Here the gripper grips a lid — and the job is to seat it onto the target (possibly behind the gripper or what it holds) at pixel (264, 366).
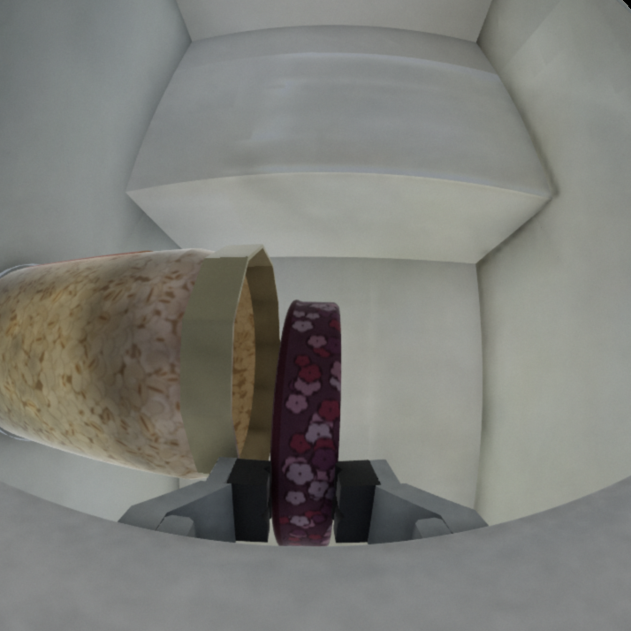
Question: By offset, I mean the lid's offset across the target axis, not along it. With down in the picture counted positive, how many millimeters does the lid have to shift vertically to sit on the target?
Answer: -23.0 mm
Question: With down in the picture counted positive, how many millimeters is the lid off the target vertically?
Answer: 23.0 mm
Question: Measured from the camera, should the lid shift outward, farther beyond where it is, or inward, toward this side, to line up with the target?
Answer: Inward
